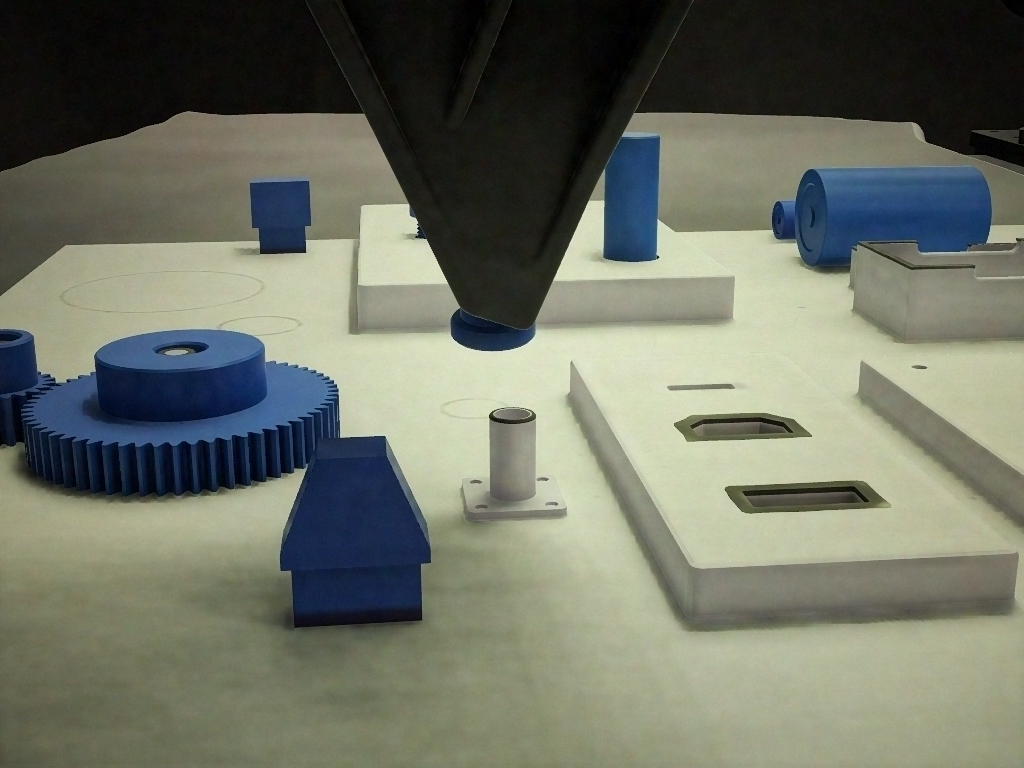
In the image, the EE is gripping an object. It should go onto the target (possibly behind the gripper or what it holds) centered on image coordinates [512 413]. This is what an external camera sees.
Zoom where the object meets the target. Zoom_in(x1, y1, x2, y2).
zoom_in(440, 290, 600, 450)
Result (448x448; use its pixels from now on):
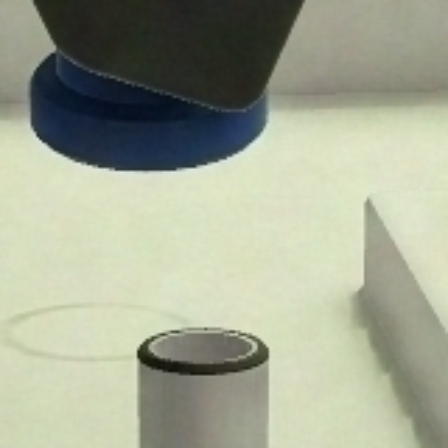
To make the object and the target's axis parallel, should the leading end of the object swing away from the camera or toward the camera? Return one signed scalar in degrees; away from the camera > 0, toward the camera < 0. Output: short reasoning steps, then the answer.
If it were straight, the object would be seen about 76° from end-on
It's seen about 66° from end-on
Its tail end leans 76 - 66 = 10° toward the camera, so its leading end points away from the camera
=> -10
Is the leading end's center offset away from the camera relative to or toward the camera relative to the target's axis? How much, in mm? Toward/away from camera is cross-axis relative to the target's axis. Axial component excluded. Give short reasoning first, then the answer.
Leading end at [149, 125], target at [203, 346]
Gap along the axis ≈ 14.8 mm
Pushed straight on, it lands at [151, 355]
Its miss has a component of 9.0 px toward the camera
Scale that way ≈ 4.82 px/mm
Offset = 9.0 / 4.82 = 1.9 mm
=> toward, 1.9 mm
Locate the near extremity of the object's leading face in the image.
[148, 175]
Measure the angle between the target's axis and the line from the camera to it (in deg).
72°
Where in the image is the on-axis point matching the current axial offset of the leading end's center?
[202, 118]
